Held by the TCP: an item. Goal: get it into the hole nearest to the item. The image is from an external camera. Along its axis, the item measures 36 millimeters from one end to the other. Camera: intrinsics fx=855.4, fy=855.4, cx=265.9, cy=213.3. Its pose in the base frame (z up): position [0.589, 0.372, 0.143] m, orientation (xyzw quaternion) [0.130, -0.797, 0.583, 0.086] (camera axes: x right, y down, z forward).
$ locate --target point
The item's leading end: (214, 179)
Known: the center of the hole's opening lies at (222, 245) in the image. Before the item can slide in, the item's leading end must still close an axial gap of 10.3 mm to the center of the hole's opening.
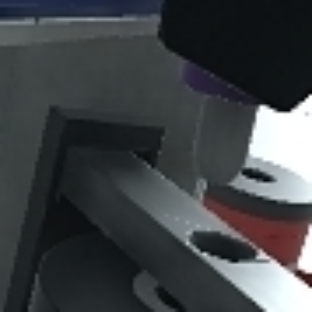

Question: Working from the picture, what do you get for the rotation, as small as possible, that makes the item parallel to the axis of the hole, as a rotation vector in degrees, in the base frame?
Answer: [0, -4, 0]
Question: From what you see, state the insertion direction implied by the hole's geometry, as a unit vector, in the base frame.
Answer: [0.00, 0.00, -1.00]
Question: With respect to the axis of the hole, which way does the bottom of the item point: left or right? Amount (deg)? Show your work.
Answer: Bottom at (214, 179)
10 mm back along its center line: (228, 117)
If it were straight, that would be at (232, 118)
The difference has a component of 4.5 px left
At about 6.56 px/mm, that's 4.5 / 6.56 = 0.7 mm
Its back end leans asin(0.7 / 10) = 4° that way, so its bottom points right
So: 4 degrees right
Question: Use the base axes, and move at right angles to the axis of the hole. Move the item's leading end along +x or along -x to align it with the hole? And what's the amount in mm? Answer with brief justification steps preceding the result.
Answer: Move right ≈ 4.3 mm, along [-1.00, -0.07, 0.00]
Move to the far side ≈ -0.1 mm, along [0.07, -1.00, 0.00]
x: 4.3 × -1.0 + -0.1 × 0.07 = -4.3 mm
So: 4.3 mm -x
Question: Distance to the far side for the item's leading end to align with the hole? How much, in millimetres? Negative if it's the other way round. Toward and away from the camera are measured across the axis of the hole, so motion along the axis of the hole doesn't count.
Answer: -0.1
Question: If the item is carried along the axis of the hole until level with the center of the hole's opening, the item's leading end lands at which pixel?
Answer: (197, 238)
